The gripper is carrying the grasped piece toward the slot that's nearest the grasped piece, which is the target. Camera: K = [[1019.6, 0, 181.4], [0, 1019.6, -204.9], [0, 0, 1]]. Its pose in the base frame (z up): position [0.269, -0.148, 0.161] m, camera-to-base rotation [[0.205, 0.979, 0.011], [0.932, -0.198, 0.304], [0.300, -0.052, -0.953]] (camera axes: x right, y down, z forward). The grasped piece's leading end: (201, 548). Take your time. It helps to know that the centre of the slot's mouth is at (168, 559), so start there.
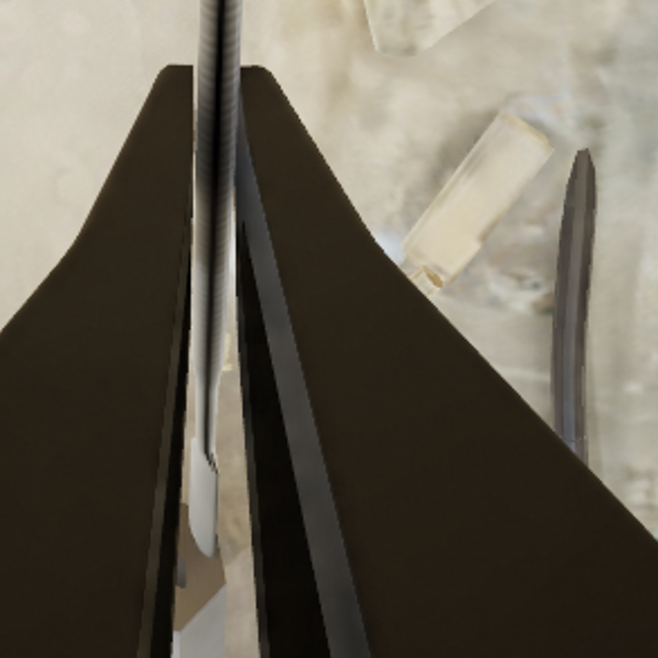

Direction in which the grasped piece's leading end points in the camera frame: [0.00, 0.84, 0.54]
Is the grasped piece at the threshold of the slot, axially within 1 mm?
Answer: Yes
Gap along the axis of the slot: 0.5 mm
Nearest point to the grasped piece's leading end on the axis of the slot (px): (168, 557)
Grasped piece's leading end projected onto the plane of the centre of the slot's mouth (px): (201, 549)
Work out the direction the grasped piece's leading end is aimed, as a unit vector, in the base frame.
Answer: [0.83, -0.01, -0.56]
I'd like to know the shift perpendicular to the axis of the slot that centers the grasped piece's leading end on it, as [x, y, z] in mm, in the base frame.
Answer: [-0.4, -5.2, -0.6]
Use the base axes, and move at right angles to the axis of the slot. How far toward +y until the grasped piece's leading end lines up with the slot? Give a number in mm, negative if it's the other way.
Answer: -5.2
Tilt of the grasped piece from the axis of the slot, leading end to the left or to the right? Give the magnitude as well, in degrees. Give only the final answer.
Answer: 1 deg left
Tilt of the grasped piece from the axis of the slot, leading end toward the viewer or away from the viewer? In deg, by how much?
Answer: 0 deg
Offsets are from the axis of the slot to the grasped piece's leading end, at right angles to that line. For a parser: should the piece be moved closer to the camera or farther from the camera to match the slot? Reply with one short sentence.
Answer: It should be moved closer to the camera.
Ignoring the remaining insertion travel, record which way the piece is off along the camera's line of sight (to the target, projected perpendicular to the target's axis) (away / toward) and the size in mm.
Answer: Away, 1.2 mm
